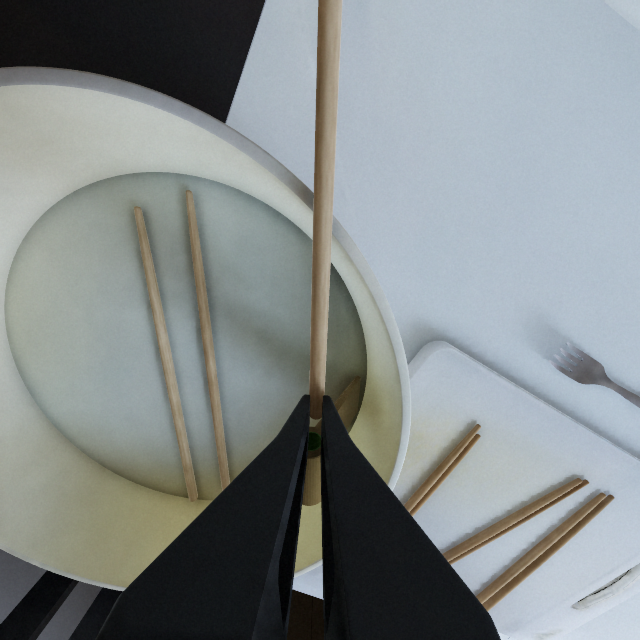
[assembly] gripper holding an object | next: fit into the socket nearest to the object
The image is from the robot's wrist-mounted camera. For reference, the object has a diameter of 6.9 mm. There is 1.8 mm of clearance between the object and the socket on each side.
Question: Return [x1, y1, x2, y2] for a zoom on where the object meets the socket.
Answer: [260, 360, 380, 480]
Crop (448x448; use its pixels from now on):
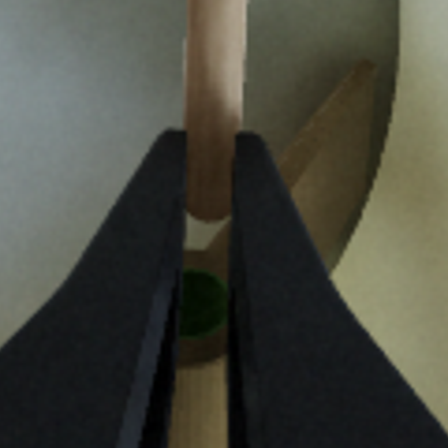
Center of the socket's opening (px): (188, 301)
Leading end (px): (209, 206)
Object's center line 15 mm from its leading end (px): (212, 101)
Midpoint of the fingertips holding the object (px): (210, 169)
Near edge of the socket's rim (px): (187, 336)
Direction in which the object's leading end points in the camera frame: [-0.03, 0.95, 0.30]
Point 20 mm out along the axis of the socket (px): (190, 171)
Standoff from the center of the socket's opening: 15.1 mm
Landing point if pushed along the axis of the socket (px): (206, 302)
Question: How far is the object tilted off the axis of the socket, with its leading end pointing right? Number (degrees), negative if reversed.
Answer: -0.4
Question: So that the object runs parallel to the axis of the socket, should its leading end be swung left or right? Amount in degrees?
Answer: 0.4° right
